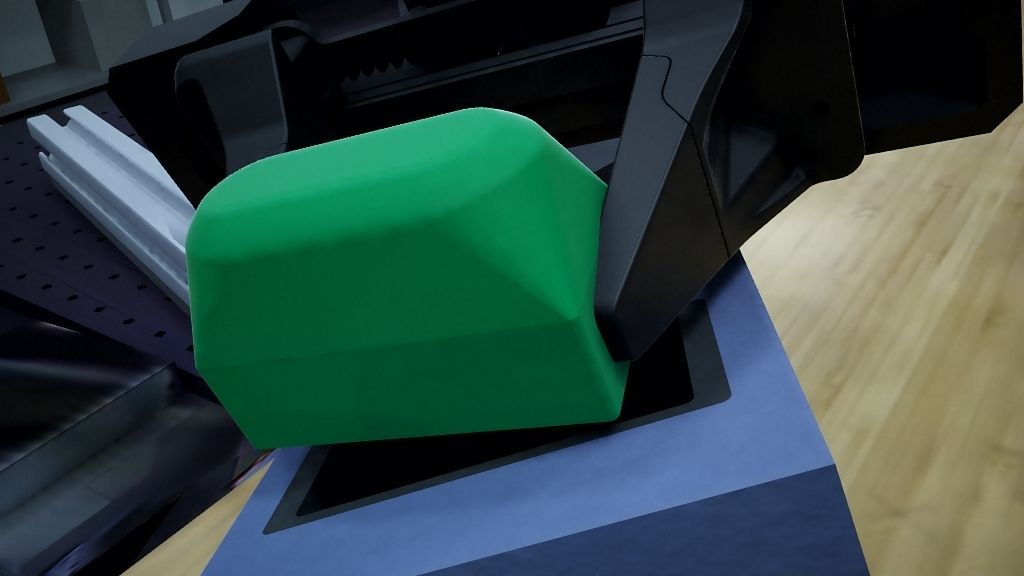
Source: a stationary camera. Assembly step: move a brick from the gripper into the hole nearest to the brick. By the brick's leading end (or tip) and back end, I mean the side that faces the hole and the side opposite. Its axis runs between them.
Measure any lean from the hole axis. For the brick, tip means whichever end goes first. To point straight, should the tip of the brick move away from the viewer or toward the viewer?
toward
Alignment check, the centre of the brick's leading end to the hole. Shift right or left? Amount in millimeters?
Right, 4.3 mm
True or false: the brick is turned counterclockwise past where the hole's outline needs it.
False
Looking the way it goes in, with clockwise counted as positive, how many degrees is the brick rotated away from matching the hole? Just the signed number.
+14
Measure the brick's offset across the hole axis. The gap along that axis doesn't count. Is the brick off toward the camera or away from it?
away
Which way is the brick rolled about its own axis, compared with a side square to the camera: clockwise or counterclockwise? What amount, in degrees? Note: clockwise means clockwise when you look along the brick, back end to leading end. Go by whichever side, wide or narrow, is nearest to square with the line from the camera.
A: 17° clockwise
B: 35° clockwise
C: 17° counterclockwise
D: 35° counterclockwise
B
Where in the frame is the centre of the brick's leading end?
(448, 366)
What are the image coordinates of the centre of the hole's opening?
(495, 409)
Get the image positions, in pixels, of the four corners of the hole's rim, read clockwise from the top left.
(348, 415), (677, 311), (695, 401), (293, 518)
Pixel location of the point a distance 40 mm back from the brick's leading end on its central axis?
(340, 161)
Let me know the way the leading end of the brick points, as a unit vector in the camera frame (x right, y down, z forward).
[0.35, 0.78, 0.52]
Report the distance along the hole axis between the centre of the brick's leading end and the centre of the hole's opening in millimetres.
9.1 mm
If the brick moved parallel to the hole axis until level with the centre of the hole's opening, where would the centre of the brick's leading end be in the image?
(469, 412)
